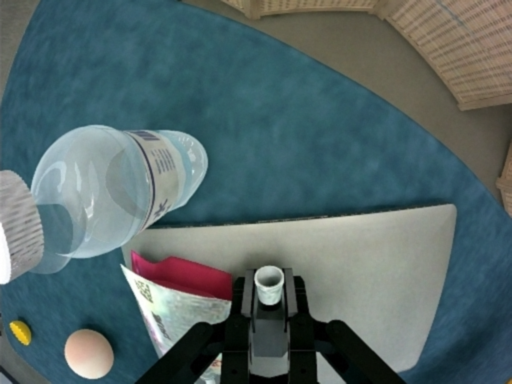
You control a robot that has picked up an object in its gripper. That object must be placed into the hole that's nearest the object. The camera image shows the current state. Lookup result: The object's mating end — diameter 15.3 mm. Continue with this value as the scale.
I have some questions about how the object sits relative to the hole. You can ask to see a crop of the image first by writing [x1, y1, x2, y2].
[220, 240, 320, 340]
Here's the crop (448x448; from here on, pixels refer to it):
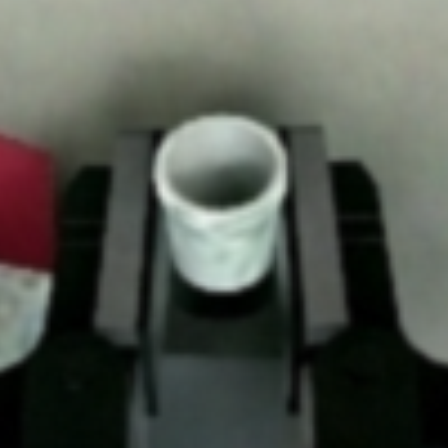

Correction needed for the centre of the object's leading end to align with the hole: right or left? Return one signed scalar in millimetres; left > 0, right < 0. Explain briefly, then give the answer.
Leading end at (223, 253), hole at (221, 287)
Gap along the axis ≈ 10.2 mm
Pushed straight in, it lands at (223, 308)
Its miss has a component of 1.9 px right
Scale that way ≈ 6.68 px/mm
Offset = 1.9 / 6.68 = 0.3 mm
=> +0.3

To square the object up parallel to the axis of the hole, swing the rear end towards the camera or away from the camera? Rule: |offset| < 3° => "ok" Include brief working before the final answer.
If it were straight, the object would be seen about 55° from end-on
It's seen about 33° from end-on
Its rear end leans 55 - 33 = 22° towards the camera, so its leading end points away from the camera
=> Away

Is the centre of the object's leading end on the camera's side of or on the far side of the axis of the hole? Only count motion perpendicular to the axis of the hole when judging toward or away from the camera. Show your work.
Leading end at (223, 253), hole at (221, 287)
Gap along the axis ≈ 10.2 mm
Pushed straight in, it lands at (223, 308)
Its miss has a component of 21.1 px towards the camera
Scale that way ≈ 3.93 px/mm
Offset = 21.1 / 3.93 = 5.4 mm
=> Camera's side
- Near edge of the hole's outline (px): (221, 320)
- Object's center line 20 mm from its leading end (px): (221, 172)
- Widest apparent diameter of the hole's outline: 111 px
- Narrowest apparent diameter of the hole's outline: 64 px
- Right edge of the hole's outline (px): (277, 286)
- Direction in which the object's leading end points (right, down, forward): [0.06, 0.83, 0.55]
